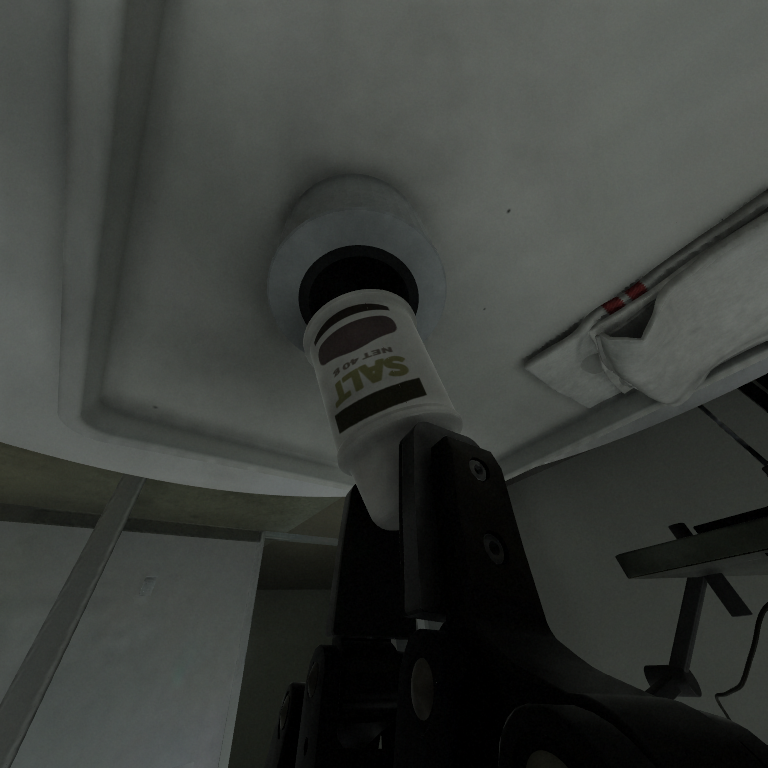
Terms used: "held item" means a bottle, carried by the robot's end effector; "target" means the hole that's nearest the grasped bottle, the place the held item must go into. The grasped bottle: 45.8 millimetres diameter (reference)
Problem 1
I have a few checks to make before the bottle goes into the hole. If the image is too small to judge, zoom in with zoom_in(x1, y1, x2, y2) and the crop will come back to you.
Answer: zoom_in(210, 190, 500, 480)
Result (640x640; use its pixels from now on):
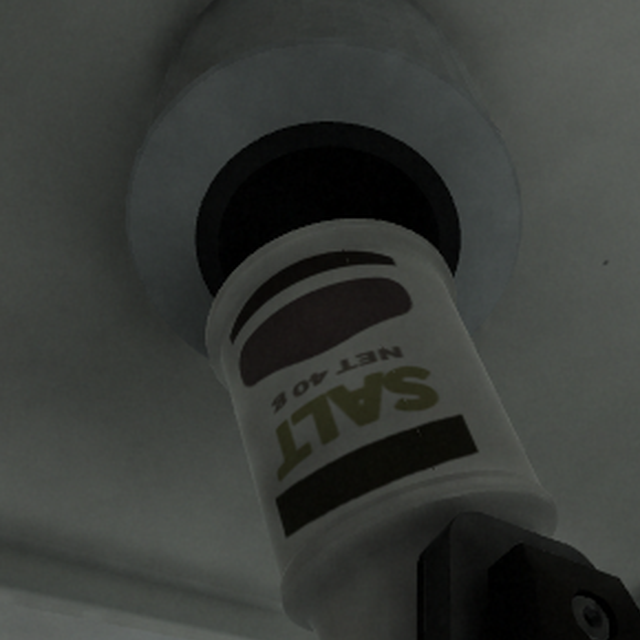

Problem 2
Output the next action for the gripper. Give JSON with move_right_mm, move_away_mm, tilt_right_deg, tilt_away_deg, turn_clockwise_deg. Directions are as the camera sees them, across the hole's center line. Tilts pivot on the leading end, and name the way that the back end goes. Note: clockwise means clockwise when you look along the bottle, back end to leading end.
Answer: {"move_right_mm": 0.4, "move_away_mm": 3.4, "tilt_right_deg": -12, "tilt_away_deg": -6, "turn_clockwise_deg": 0}

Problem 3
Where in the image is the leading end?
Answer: (334, 326)

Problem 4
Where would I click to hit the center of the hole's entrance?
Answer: (331, 256)

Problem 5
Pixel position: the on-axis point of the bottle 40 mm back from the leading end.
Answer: (403, 512)

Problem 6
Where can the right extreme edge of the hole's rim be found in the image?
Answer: (439, 250)

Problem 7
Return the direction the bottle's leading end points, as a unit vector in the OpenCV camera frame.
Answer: [-0.30, -0.77, 0.56]

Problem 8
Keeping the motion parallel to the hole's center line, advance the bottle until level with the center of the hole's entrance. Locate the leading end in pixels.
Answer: (328, 242)
